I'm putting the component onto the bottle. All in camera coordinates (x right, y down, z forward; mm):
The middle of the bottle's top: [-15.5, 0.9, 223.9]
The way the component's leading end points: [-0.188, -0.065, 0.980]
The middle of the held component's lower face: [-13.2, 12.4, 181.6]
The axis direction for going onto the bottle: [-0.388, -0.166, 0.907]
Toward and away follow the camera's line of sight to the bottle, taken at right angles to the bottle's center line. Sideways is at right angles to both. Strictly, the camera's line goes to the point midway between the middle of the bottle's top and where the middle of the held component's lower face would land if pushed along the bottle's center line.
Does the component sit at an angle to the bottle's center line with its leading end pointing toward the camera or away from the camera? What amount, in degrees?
13 degrees away

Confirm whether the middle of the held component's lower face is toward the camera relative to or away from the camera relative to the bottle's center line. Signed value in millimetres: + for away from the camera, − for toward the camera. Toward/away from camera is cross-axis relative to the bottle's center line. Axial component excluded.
-10

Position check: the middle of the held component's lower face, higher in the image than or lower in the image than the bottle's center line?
Lower
